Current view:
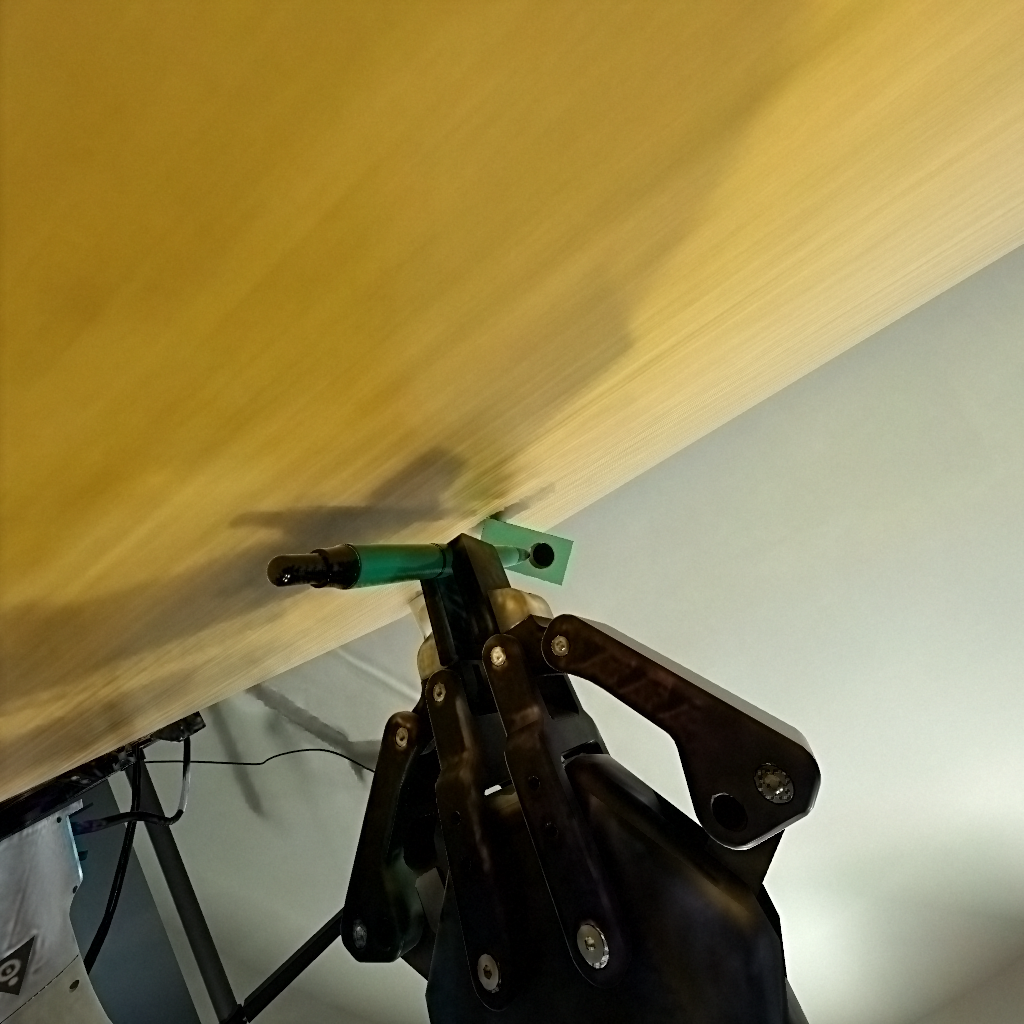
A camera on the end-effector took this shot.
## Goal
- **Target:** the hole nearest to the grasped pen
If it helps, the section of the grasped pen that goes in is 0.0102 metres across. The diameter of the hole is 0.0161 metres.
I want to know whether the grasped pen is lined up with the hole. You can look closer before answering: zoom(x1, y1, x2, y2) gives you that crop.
zoom(470, 500, 570, 600)
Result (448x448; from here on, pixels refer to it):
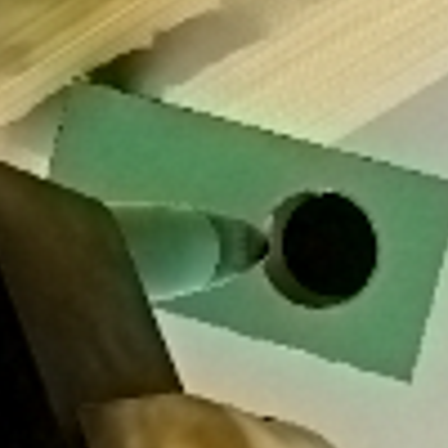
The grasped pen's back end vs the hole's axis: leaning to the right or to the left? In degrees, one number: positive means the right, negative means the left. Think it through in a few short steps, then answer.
Leading end at [257, 244]
20 mm back along its center line: [188, 249]
If it were straight, that would be at [236, 248]
The difference has a component of 49.1 px to the left
At about 9.25 px/mm, that's 49.1 / 9.25 = 5.3 mm
Its back end leans asin(5.3 / 20) = 15° that way, so its leading end points to the right
Final answer: -15
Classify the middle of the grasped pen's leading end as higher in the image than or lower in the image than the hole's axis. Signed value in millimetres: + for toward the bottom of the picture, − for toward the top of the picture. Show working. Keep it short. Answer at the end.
Leading end at [257, 244], hole at [318, 249]
Gap along the axis ≈ 33.0 mm
Pushed straight in, it lands at [284, 239]
Its miss has a component of 9.4 px toward the top of the picture
Scale that way ≈ 7.39 px/mm
Offset = 9.4 / 7.39 = 1.3 mm
Final answer: -1.3
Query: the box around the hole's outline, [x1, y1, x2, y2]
[259, 190, 377, 308]
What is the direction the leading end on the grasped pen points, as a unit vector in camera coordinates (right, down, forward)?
[0.41, 0.07, 0.91]
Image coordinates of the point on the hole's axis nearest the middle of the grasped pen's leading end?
[296, 255]
